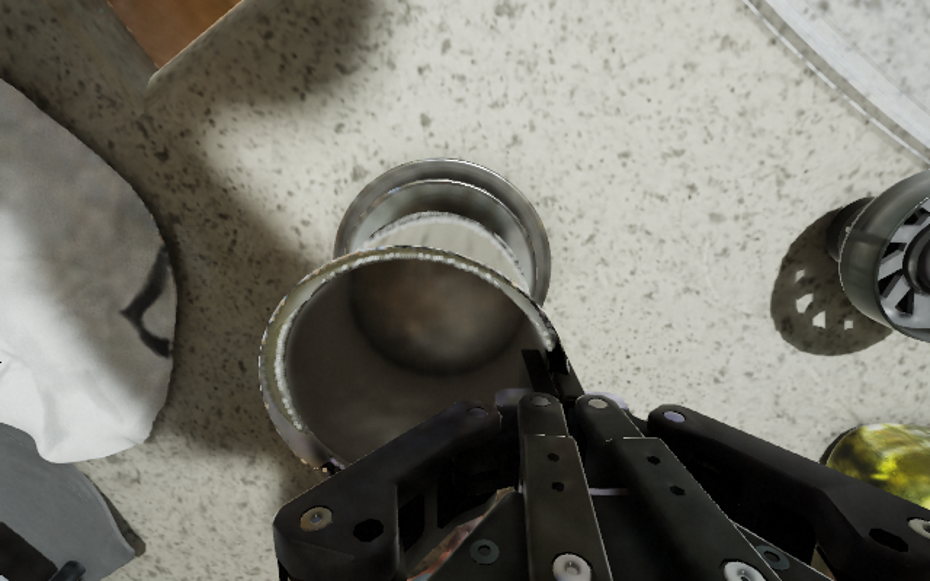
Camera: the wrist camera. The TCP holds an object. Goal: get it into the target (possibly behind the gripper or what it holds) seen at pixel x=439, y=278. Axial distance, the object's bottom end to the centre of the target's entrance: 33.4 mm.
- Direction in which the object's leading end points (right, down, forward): [0.04, -0.38, 0.92]
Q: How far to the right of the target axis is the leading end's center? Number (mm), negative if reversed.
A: +1
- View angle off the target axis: 18°
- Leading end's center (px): (437, 298)
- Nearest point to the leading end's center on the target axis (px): (435, 299)
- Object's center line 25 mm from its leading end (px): (431, 320)
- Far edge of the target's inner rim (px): (422, 360)
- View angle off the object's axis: 24°
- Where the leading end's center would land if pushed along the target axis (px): (441, 278)
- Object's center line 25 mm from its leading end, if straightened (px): (433, 317)
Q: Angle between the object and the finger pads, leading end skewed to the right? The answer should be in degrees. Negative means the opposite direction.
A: +2
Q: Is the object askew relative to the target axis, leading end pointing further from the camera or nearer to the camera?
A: Nearer
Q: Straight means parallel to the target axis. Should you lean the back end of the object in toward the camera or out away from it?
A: toward
